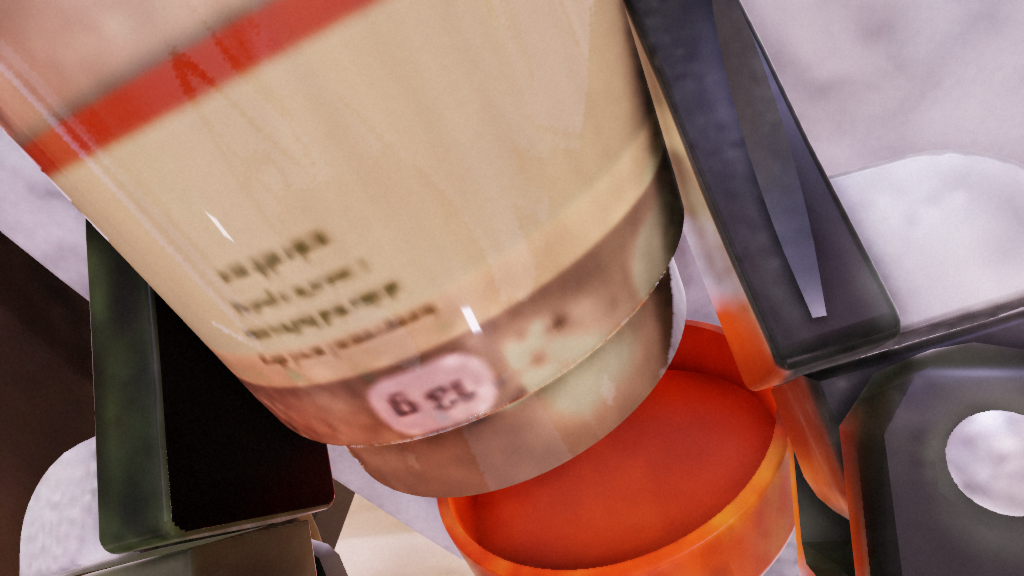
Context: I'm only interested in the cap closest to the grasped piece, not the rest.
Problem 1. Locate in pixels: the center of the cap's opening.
(597, 419)
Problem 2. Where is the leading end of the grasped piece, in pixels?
(505, 340)
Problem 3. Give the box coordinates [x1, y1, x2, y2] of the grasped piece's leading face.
[348, 236, 686, 497]
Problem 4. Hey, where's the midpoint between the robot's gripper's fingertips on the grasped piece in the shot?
(393, 78)
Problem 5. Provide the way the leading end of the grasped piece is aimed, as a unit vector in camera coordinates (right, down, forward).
[0.41, 0.77, 0.50]
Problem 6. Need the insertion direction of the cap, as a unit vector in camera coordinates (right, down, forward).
[0.38, 0.83, 0.40]
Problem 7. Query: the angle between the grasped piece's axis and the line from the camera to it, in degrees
56°
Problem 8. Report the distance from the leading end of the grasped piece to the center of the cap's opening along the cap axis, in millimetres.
14.9 mm
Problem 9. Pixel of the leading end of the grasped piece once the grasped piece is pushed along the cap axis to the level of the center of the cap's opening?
(553, 437)
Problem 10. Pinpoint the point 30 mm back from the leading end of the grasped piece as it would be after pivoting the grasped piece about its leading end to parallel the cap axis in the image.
(376, 75)
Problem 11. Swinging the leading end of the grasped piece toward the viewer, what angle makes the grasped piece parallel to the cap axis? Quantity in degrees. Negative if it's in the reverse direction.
+6
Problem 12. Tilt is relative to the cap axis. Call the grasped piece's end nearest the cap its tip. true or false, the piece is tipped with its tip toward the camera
false
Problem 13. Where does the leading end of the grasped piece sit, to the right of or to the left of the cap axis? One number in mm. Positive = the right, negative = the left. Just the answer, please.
-5.7
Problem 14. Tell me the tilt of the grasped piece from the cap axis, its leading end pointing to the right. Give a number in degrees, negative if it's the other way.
+3
